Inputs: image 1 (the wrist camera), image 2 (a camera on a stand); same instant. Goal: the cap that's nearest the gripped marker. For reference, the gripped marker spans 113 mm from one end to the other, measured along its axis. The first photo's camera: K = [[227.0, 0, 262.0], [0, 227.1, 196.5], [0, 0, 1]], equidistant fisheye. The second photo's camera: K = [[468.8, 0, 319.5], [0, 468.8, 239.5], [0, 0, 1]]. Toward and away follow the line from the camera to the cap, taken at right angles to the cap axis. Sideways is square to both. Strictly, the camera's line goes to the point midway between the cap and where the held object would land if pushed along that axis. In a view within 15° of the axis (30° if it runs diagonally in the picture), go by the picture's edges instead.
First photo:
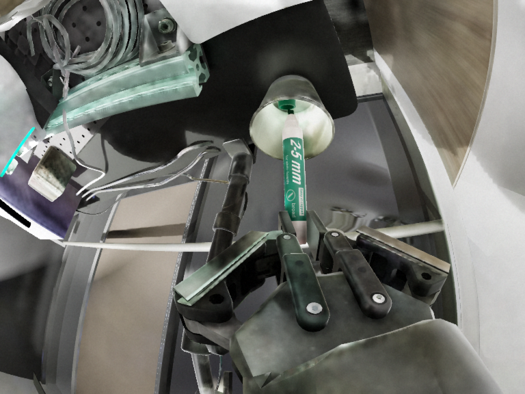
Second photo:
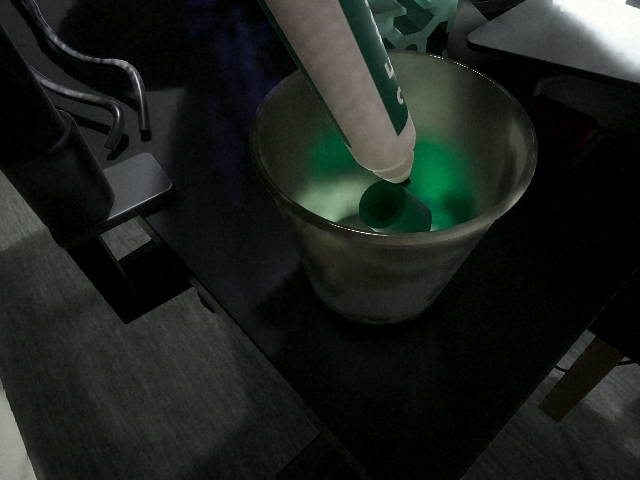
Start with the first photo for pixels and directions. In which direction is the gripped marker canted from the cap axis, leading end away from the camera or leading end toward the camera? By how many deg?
10 deg away

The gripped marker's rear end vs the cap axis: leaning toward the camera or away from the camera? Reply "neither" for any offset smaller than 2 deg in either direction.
toward

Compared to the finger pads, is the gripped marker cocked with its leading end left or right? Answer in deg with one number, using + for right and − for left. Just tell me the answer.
0

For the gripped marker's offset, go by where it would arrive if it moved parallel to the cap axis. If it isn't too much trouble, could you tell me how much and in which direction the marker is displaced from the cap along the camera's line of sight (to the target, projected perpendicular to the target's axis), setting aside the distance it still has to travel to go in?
9.6 mm toward the camera

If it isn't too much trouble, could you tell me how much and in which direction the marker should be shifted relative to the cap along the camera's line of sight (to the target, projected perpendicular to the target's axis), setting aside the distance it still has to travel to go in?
9.6 mm away from the camera
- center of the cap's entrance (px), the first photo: [287, 107]
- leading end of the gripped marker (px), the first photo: [290, 109]
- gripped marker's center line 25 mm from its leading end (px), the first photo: [291, 135]
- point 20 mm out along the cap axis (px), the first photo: [288, 127]
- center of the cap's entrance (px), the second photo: [381, 203]
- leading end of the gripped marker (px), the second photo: [402, 182]
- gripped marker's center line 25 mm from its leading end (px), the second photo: [378, 133]
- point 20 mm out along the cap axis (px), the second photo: [350, 178]
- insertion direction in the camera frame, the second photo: [0.54, 0.30, 0.79]
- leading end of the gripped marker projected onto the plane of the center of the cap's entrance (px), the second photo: [410, 190]
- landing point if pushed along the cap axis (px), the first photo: [289, 103]

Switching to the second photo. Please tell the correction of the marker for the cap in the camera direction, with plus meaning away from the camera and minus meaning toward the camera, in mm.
+4.6 mm
